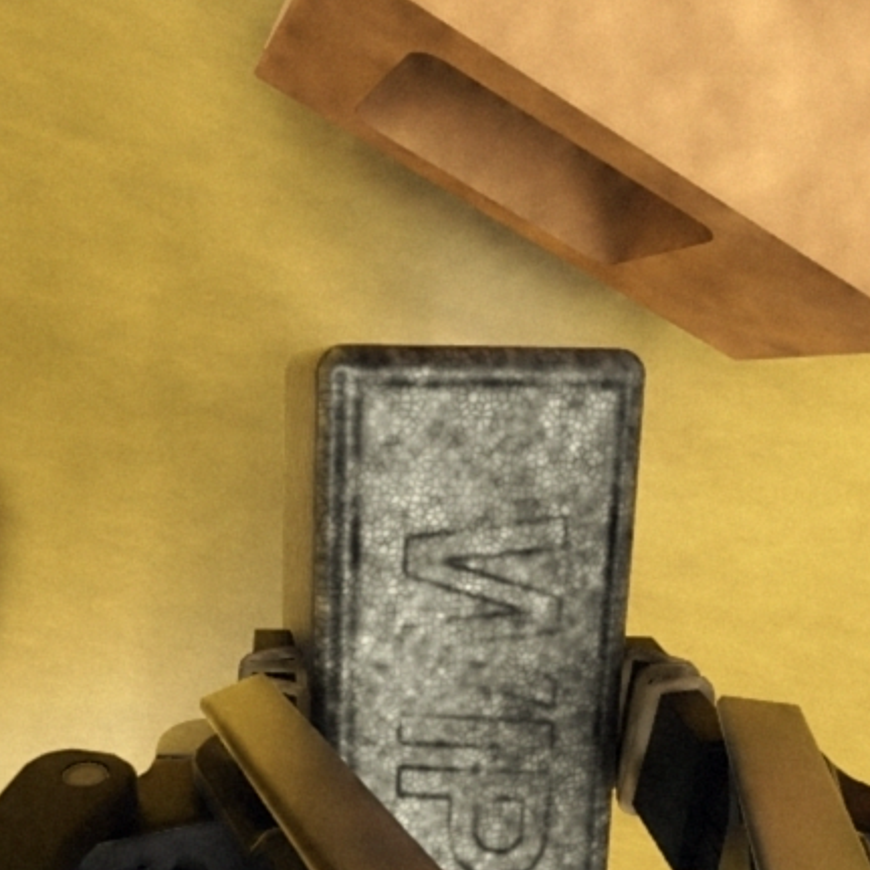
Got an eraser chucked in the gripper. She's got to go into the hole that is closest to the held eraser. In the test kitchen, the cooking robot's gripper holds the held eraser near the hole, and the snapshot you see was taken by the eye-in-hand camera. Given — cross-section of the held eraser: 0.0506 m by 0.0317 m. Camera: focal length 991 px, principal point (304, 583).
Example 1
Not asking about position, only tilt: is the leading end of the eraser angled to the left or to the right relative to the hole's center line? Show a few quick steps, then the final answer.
Leading end at (456, 346)
50 mm back along its center line: (445, 656)
If it were straight, that would be at (320, 636)
The difference has a component of 124.5 px to the right
At about 6.17 px/mm, that's 124.5 / 6.17 = 20.2 mm
Its rear end leans asin(20.2 / 50) = 24° that way, so its leading end points to the left
Answer: Left

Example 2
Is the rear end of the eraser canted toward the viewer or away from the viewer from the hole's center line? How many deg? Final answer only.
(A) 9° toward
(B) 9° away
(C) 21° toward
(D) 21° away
B

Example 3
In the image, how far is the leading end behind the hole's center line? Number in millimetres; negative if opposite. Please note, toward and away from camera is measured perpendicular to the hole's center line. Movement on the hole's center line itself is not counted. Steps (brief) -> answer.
Leading end at (456, 346), hole at (526, 172)
Gap along the axis ≈ 28.2 mm
Pushed straight in, it lands at (536, 177)
Its miss has a component of 0.5 px away from the viewer
Scale that way ≈ 2.59 px/mm
Offset = 0.5 / 2.59 = 0.2 mm
Answer: 0.2

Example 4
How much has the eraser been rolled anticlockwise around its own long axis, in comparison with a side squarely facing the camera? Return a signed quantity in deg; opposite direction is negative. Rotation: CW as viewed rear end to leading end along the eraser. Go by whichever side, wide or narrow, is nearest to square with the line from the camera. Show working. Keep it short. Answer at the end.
Across its leading end, its midline runs from (305, 344) to (599, 348)
Square to the camera, that would run from (304, 346) to (616, 347)
So it's rolled about 20° clockwise
Answer: -20
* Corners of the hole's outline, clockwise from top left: (416, 42), (725, 238), (606, 267), (348, 113)
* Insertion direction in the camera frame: [0.42, -0.90, -0.07]
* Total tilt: 25°
